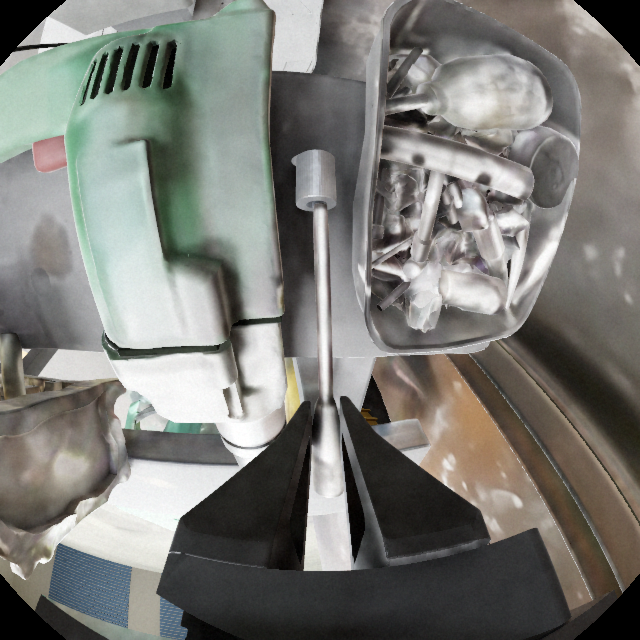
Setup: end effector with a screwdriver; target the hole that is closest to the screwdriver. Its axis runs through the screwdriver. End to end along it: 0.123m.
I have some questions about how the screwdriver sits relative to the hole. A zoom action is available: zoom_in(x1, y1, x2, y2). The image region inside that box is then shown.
zoom_in(260, 180, 360, 280)
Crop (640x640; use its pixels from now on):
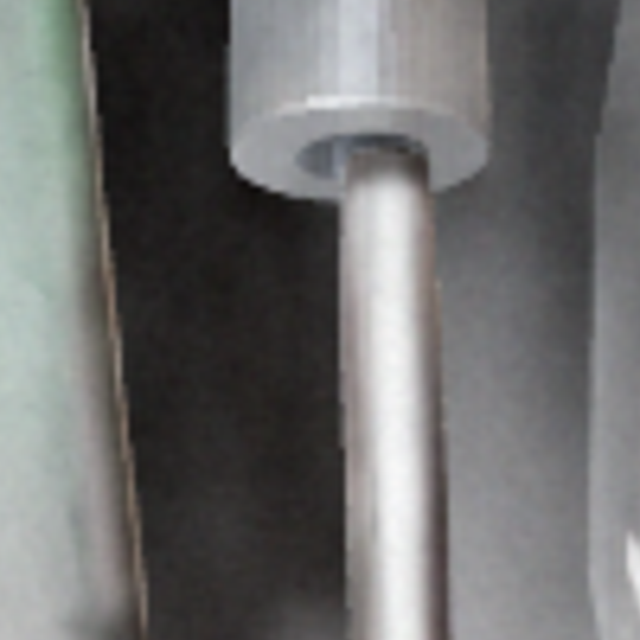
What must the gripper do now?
Tilt the screwdriver's back end 8° to the near side, pivoting on its leading end. Move the screwdriver 1 mm left and 2 mm to the far side. Then guide it straight in.
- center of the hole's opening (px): [360, 156]
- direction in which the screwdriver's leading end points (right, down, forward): [-0.03, -0.99, -0.15]
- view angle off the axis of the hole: 67°
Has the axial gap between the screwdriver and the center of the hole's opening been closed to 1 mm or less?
yes
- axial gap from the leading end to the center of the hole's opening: 1 mm
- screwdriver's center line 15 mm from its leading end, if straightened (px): [392, 399]
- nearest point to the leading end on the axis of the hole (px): [360, 165]
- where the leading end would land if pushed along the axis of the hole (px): [385, 143]
